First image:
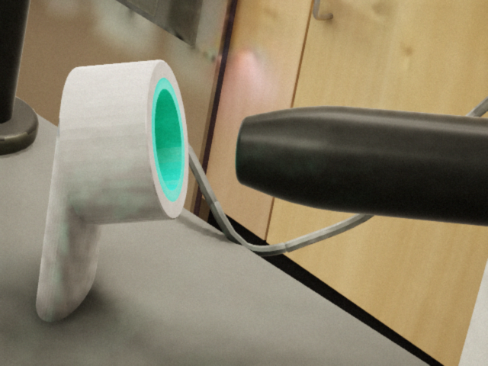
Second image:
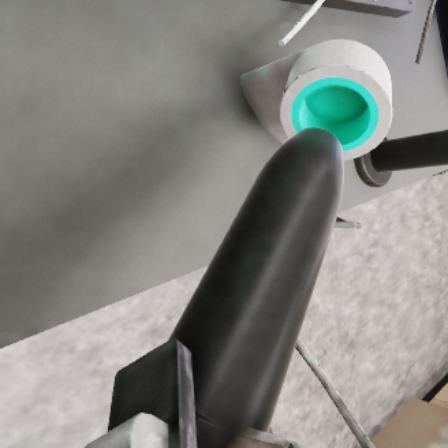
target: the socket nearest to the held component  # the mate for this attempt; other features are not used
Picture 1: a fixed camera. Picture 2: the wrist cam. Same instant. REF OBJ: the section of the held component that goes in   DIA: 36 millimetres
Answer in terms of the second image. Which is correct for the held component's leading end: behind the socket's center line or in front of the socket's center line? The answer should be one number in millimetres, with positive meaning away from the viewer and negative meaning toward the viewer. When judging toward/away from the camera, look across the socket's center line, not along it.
+1.6
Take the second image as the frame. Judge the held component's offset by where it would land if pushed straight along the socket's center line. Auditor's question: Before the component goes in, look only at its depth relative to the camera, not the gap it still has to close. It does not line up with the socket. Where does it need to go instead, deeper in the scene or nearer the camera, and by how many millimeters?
Nearer the camera, 1.6 mm
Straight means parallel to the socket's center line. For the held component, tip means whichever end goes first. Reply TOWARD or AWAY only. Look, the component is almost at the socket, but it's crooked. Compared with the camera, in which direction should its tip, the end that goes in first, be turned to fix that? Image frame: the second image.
AWAY
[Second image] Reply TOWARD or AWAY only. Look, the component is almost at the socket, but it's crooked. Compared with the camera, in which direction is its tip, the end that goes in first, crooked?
TOWARD
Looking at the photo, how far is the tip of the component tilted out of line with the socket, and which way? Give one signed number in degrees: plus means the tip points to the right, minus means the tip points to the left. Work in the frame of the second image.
9°
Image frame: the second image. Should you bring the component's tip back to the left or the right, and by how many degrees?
The left, 9°
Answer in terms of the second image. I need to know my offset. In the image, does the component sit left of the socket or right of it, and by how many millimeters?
Left of it, 5.6 mm
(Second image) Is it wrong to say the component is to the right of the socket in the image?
Yes
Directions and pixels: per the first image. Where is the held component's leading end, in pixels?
[240, 149]
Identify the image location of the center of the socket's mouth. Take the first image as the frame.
[168, 139]
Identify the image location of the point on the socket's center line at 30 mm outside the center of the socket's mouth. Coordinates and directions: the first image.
[247, 133]
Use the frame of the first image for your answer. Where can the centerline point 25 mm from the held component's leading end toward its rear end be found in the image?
[307, 155]
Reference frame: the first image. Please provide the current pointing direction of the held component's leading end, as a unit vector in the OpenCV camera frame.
[-0.98, -0.09, 0.16]
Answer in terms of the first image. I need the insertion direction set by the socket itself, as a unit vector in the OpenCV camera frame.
[-0.97, 0.07, 0.22]
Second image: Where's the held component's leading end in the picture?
[317, 146]
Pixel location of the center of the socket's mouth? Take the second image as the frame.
[333, 116]
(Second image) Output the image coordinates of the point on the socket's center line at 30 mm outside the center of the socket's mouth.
[329, 149]
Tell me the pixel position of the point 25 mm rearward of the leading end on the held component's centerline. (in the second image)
[303, 179]
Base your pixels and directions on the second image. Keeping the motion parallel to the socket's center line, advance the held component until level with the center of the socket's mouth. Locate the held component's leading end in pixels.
[323, 118]
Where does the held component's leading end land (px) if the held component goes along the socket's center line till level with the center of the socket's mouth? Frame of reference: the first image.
[170, 155]
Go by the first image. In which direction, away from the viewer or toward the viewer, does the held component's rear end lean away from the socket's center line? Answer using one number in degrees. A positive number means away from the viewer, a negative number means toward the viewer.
+3
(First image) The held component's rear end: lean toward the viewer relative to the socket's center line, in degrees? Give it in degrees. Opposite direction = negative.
-3
